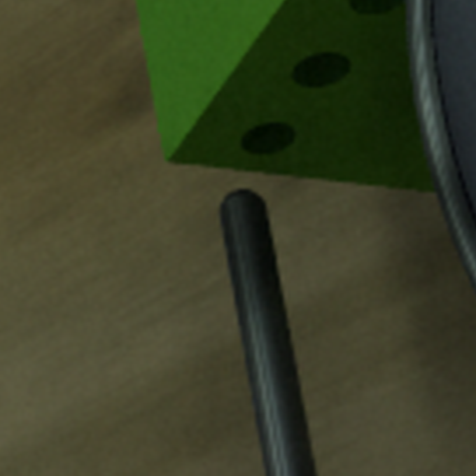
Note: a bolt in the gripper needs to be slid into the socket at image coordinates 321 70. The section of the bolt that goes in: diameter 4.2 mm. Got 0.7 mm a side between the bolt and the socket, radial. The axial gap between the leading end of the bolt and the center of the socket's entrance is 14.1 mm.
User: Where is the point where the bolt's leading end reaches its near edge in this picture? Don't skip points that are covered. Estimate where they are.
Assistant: (237, 186)
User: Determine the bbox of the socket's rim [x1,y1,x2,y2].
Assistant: [292, 52, 350, 87]
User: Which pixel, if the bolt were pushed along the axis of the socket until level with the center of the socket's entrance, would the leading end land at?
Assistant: (215, 68)
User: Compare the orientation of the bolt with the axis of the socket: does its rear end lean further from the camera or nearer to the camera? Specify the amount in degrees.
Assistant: 0.5° further
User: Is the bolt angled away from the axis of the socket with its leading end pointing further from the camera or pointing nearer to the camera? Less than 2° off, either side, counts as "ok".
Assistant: ok
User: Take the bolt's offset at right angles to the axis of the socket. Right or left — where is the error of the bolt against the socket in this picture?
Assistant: Left
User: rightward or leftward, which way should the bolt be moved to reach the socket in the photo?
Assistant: rightward
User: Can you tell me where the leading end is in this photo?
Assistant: (240, 198)
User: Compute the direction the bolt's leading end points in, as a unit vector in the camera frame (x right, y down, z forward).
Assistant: [-0.16, -0.89, 0.43]
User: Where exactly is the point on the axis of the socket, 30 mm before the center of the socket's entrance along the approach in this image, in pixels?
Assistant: (383, 352)
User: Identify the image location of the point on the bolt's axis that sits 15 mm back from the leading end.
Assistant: (267, 346)
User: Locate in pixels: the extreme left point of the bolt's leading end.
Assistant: (216, 202)
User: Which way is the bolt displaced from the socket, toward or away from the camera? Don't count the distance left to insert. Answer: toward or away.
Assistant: toward
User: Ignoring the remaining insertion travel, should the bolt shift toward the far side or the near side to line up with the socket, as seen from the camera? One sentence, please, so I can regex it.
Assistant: It should shift toward the far side.
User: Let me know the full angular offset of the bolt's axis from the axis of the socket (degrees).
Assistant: 0.7
